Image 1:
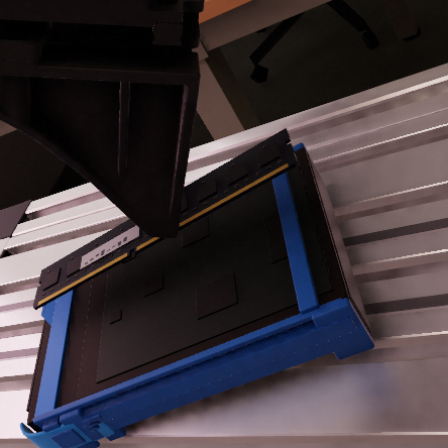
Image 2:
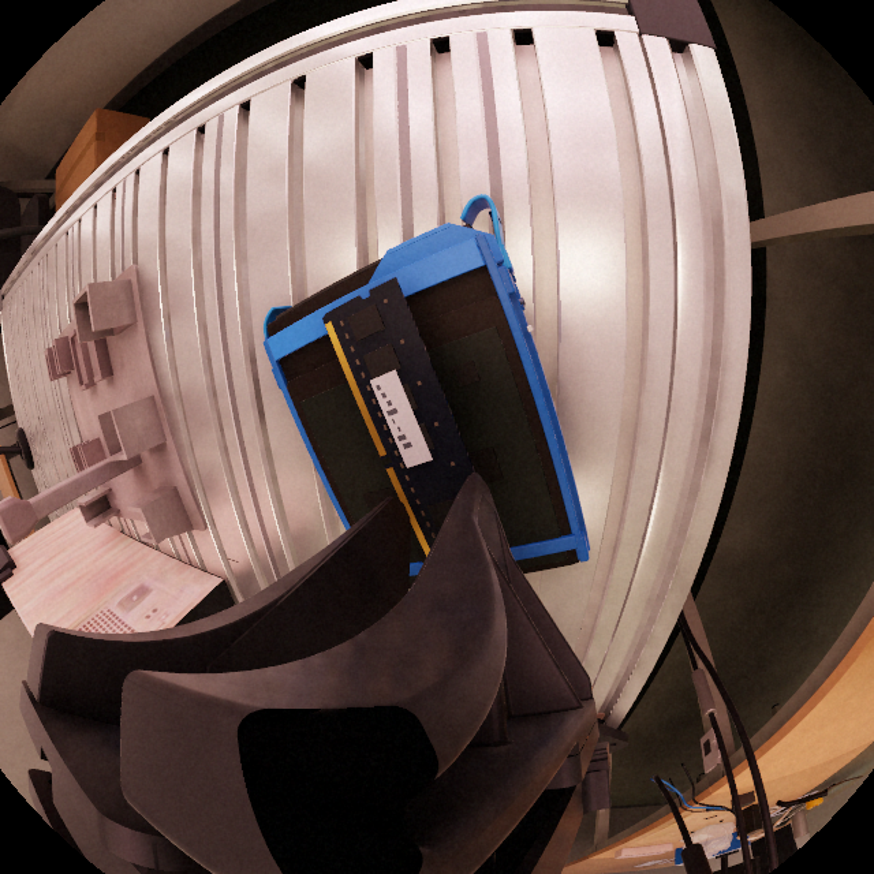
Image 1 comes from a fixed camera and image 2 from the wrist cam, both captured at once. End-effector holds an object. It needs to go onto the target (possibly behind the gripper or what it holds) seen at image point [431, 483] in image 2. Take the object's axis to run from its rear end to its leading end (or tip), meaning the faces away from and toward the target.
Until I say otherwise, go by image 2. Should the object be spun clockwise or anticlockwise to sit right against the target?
clockwise

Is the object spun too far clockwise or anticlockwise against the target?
anticlockwise

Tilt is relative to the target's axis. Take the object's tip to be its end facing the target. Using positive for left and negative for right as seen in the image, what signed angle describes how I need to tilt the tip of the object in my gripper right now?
-2°

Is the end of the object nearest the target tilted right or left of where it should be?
left

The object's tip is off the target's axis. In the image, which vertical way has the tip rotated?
Down

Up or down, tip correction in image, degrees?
Up 3°

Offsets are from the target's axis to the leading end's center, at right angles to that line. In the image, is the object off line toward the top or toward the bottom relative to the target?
Toward the top

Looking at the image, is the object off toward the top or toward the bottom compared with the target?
It's off toward the top of the image.

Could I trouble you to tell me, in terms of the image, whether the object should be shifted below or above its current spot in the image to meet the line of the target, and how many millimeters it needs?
Below, 14 mm

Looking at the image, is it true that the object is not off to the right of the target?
No
